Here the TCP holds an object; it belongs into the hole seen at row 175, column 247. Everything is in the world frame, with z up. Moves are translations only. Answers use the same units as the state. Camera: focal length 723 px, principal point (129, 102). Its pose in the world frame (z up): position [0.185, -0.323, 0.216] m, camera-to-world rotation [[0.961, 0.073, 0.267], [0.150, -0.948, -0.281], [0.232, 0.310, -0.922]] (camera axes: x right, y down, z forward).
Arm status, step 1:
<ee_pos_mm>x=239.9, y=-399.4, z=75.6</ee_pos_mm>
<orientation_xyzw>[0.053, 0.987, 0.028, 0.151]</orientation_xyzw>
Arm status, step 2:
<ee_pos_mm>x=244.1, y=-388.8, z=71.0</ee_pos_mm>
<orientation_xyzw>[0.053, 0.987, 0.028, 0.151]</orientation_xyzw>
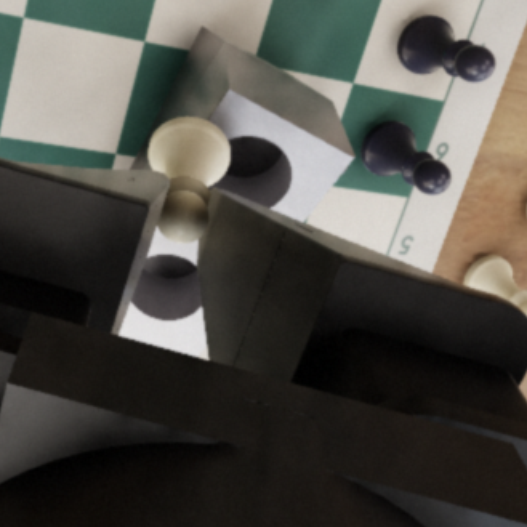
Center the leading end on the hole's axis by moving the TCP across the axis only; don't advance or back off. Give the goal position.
x=259.5, y=-394.3, z=75.3
